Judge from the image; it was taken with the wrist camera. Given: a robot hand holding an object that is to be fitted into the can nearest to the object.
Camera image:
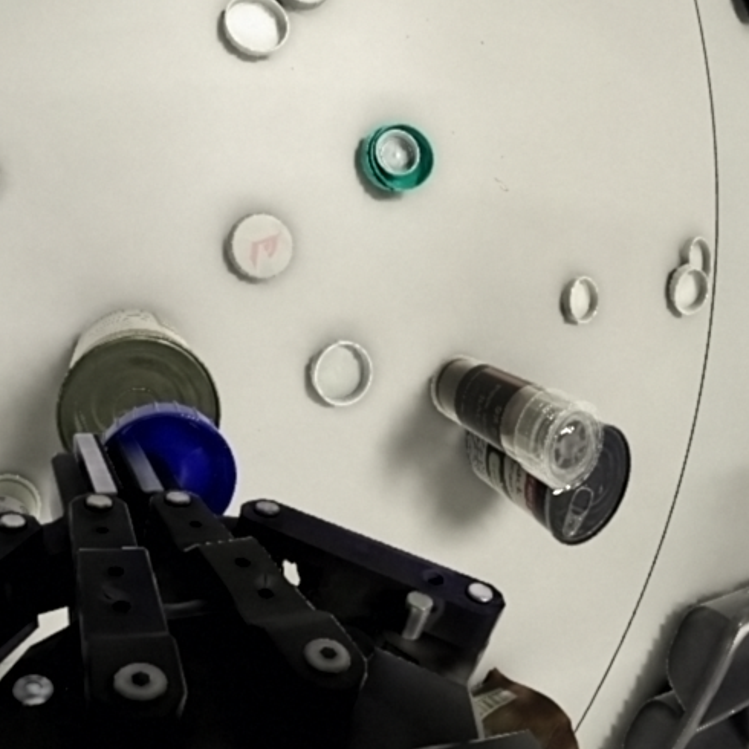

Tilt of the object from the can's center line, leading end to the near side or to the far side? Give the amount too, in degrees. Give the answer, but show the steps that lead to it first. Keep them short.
If it were straight, the object would be seen about 21° from end-on
It's seen about 24° from end-on
Its back end leans 24 - 21 = 3° to the far side, so its leading end points to the near side
So: Near side, 3°
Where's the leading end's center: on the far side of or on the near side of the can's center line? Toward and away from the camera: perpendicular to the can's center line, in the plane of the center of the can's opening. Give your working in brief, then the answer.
Leading end at (161, 465), can at (139, 416)
Gap along the axis ≈ 98.2 mm
Pushed straight in, it lands at (144, 385)
Its miss has a component of 30.0 px to the near side
Scale that way ≈ 2.19 px/mm
Offset = 30.0 / 2.19 = 13.7 mm
So: Near side
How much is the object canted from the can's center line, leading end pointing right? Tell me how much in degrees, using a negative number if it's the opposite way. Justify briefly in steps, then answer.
Leading end at (161, 465)
10 mm back along its center line: (164, 480)
If it were straight, that would be at (163, 478)
The difference has a component of 0.0 px left
At about 3.67 px/mm, that's 0.0 / 3.67 = 0.0 mm
Its back end leans asin(0.0 / 10) = 0° that way
So: 0
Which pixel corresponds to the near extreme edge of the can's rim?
(124, 336)
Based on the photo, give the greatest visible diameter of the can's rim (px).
161 px
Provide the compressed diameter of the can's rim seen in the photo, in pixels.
155 px
